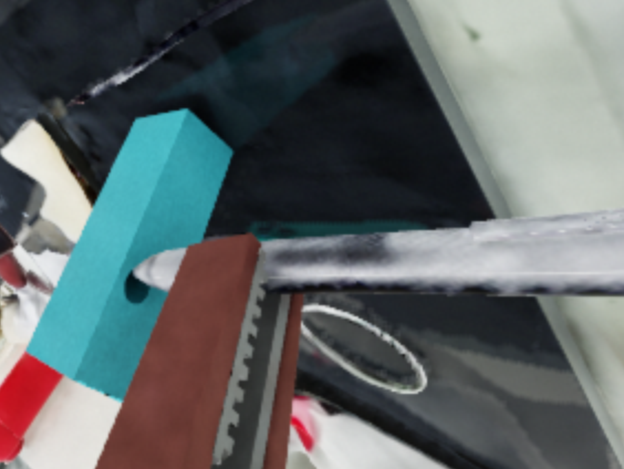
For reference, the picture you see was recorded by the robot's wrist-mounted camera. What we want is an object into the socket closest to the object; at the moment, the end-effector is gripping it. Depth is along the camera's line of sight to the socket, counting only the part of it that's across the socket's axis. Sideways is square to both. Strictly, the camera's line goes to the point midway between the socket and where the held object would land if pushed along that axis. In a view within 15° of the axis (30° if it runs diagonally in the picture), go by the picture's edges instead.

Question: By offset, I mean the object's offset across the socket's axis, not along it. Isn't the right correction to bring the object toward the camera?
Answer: No

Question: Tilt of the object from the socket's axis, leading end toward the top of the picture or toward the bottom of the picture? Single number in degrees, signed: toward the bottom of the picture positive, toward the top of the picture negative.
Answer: 9

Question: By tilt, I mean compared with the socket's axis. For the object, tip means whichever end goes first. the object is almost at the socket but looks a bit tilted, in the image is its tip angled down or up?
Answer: its tip is angled down.

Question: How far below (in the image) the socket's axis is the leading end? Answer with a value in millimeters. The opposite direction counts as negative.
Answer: -3.4

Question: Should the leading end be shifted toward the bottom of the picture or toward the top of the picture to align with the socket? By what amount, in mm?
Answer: 3.4 mm down

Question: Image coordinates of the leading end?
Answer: [134, 272]

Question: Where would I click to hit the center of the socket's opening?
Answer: [138, 284]

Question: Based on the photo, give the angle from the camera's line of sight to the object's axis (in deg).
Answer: 38

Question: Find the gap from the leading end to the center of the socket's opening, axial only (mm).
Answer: 2.7

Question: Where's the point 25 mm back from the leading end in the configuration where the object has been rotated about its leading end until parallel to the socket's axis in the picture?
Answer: [194, 285]

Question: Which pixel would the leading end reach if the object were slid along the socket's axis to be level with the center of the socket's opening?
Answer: [129, 270]
